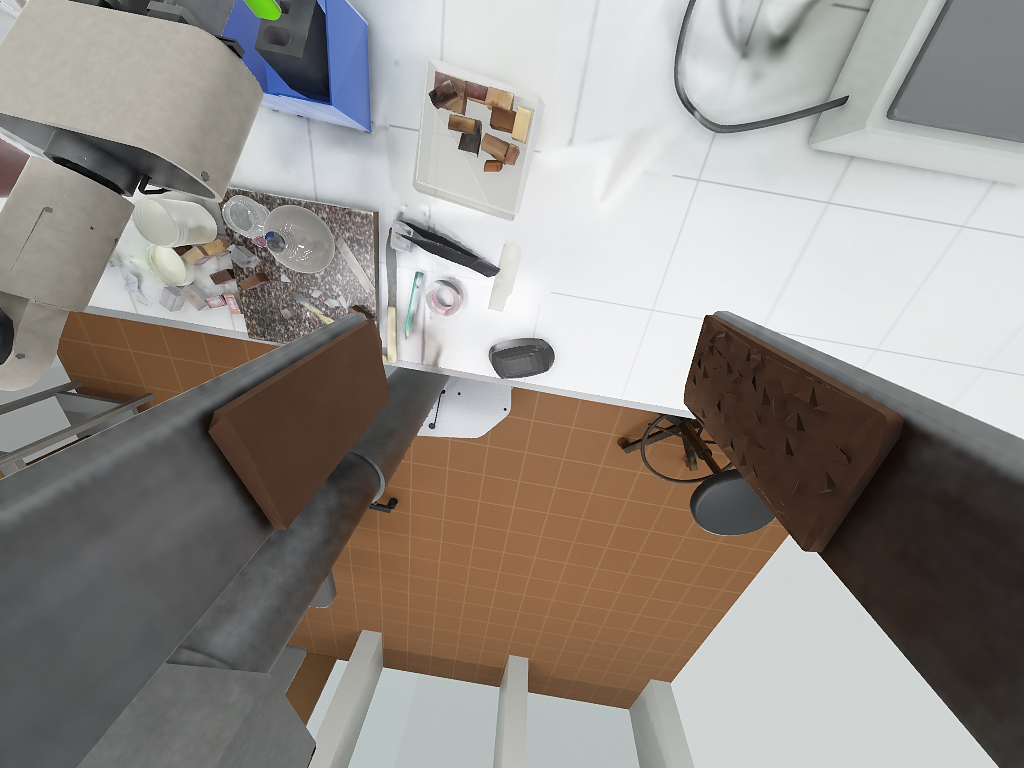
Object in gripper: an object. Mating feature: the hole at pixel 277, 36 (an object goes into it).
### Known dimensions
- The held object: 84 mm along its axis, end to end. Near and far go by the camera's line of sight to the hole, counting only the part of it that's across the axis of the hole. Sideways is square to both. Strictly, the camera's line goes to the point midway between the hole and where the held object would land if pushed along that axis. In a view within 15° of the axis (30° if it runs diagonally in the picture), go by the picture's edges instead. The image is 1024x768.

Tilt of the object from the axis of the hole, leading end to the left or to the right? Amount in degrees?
0°
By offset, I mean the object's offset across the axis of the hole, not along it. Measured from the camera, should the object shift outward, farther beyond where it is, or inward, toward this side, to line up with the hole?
Outward
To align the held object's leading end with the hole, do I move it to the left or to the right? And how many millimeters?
7 mm left
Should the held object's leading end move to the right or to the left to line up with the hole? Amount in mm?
7 mm left
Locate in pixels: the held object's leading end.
(269, 12)
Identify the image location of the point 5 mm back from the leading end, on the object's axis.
(264, 6)
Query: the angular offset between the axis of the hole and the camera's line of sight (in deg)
55
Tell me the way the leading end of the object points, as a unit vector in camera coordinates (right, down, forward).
[0.11, -0.02, 0.99]
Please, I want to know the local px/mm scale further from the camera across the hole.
1.0
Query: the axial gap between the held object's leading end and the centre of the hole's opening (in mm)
21
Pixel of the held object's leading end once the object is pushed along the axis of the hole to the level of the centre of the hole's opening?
(289, 38)
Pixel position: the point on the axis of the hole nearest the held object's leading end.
(256, 10)
